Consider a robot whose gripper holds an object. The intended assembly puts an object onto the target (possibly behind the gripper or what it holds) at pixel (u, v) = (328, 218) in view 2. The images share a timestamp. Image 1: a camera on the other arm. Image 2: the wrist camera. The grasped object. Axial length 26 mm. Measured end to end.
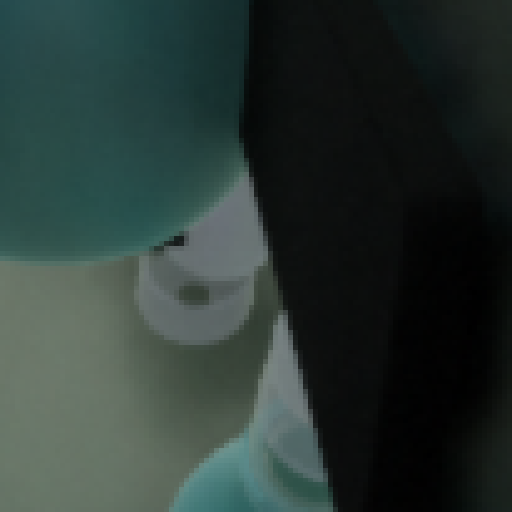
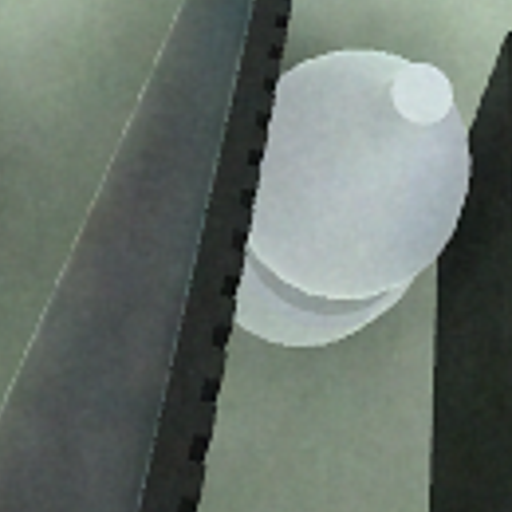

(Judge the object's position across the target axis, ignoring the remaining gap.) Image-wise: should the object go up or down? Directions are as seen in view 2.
Down
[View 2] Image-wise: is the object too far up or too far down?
Too far up
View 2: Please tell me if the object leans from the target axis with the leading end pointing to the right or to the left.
Right
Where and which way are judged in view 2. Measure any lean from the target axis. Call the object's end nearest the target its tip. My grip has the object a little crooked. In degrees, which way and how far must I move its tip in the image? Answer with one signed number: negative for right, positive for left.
2.4°
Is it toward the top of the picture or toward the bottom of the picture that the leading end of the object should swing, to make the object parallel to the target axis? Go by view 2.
Up
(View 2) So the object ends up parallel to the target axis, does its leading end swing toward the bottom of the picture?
No
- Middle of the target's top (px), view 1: [198, 262]
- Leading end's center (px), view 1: [217, 229]
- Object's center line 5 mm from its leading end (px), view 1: [221, 212]
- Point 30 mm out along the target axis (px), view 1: [214, 155]
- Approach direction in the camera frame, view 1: [0.00, 0.71, 0.70]
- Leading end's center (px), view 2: [340, 182]
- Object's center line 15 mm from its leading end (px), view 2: [384, 134]
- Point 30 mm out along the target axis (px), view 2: [434, 146]
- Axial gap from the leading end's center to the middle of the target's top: 10.5 mm
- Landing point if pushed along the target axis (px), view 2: [308, 205]
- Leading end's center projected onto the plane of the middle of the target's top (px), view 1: [211, 263]
